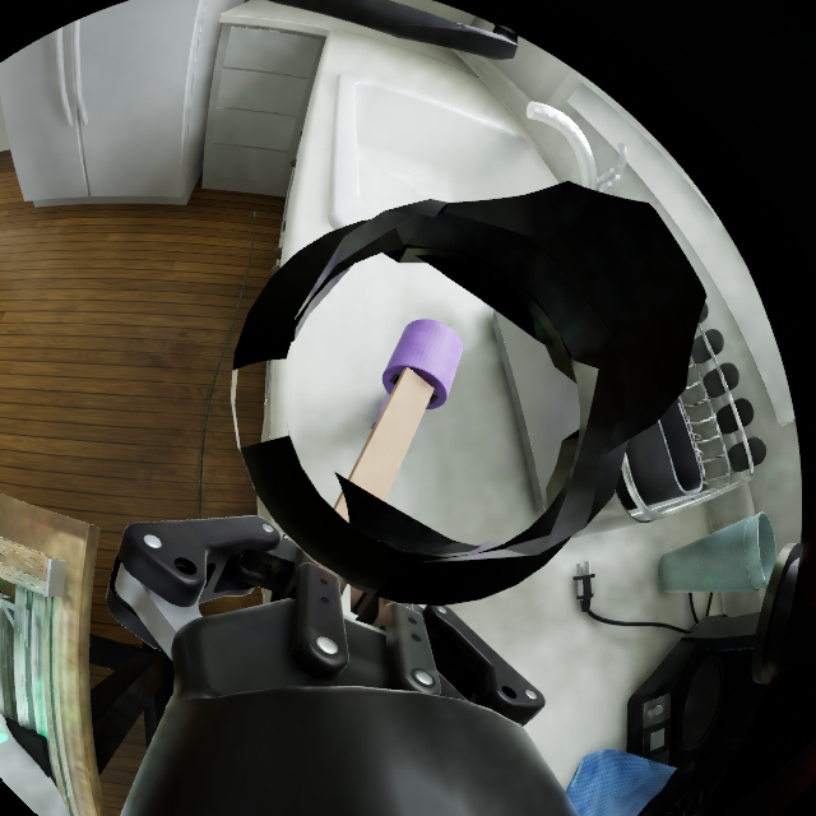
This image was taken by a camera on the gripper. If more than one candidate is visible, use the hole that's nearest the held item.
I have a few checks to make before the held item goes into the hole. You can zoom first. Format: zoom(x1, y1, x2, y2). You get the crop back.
zoom(340, 300, 550, 510)
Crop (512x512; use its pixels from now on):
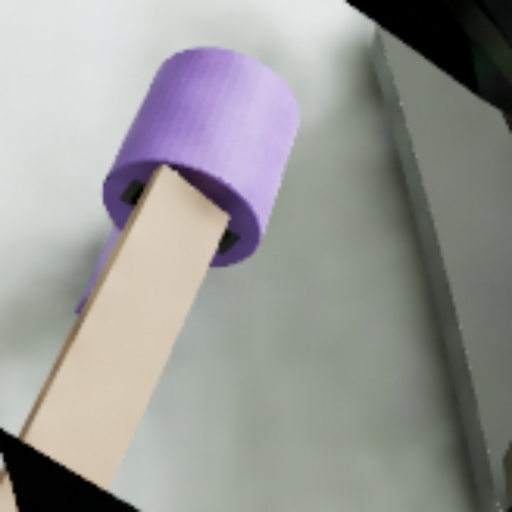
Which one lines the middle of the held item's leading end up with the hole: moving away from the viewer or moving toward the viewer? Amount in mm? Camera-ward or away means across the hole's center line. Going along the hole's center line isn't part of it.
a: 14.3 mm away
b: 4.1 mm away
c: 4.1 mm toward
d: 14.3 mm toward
a
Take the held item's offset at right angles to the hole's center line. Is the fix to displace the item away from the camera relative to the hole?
Yes
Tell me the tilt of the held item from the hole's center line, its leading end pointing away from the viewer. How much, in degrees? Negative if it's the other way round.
0
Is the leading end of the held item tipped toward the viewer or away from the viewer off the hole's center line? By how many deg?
0°
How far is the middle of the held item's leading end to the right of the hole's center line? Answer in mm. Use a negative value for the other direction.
0.7
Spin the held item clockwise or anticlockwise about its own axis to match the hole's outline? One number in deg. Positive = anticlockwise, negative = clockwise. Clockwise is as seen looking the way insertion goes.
12
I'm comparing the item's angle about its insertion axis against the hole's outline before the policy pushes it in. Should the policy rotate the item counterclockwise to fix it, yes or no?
Yes.
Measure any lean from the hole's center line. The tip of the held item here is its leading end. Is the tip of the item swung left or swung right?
It's swung right.
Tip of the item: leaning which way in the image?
Right
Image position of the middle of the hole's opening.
(179, 217)
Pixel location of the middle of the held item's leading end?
(192, 194)
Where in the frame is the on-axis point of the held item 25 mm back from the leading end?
(155, 271)
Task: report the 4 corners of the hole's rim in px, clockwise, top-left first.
(142, 184), (231, 234), (215, 249), (128, 202)
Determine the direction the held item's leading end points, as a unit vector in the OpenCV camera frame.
[0.36, -0.77, 0.53]
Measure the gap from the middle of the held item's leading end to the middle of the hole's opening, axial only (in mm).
1.9
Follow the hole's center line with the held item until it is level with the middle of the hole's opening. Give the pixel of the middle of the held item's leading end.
(194, 188)
